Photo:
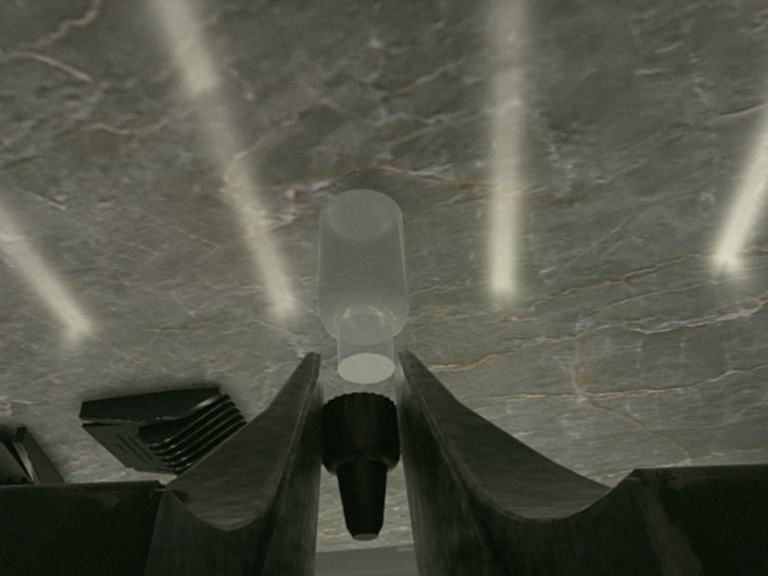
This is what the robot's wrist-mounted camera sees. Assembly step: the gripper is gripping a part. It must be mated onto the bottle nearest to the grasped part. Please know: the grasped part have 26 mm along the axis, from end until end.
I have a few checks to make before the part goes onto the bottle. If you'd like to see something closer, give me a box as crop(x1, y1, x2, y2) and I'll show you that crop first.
crop(240, 300, 510, 570)
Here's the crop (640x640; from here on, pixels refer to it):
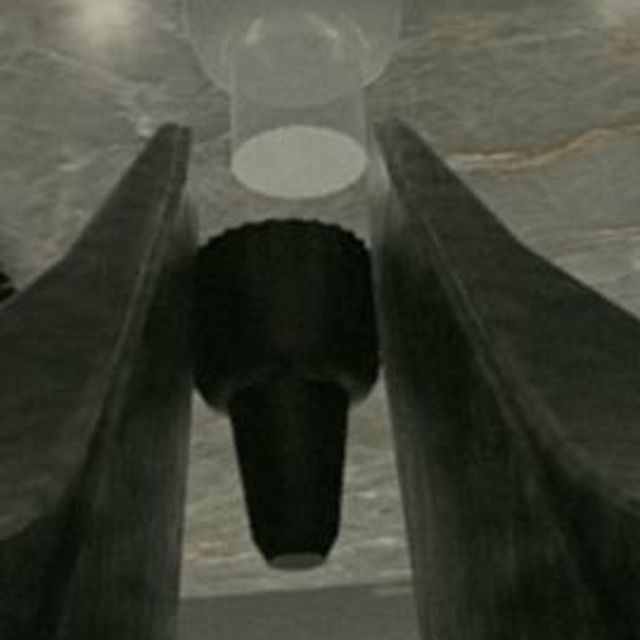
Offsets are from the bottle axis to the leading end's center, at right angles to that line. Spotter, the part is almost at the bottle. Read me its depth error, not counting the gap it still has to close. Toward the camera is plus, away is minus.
-3 mm
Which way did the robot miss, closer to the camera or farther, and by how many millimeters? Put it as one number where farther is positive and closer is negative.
+3 mm
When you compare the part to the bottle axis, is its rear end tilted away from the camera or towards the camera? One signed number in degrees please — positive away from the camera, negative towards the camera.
2.3
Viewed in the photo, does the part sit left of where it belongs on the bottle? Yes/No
Yes
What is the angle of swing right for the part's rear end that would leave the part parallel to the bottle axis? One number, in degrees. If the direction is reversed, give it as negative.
-1.3
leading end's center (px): (281, 259)
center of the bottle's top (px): (299, 163)
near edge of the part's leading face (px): (279, 216)
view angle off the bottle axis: 58.2°
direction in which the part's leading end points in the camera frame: [-0.07, -0.81, 0.59]
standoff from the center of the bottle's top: 7 mm
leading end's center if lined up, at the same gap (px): (301, 238)
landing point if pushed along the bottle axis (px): (279, 184)
